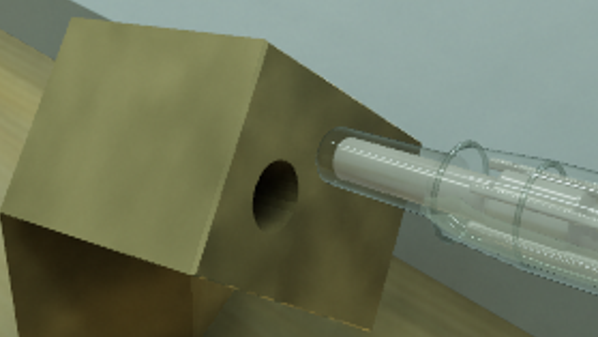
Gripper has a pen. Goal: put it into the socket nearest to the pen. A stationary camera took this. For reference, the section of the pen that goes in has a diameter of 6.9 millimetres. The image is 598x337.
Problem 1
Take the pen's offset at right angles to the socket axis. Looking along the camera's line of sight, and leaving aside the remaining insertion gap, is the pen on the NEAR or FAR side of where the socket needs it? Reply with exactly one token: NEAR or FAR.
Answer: FAR

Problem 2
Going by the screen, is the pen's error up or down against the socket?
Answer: The error is up on the screen.

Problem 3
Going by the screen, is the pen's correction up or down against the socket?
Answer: The correction is down on the screen.

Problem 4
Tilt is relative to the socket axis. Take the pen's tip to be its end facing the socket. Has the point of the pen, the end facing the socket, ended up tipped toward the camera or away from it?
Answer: Away from it

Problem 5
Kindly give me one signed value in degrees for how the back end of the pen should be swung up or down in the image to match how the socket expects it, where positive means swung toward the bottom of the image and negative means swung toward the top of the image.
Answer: -4.4°
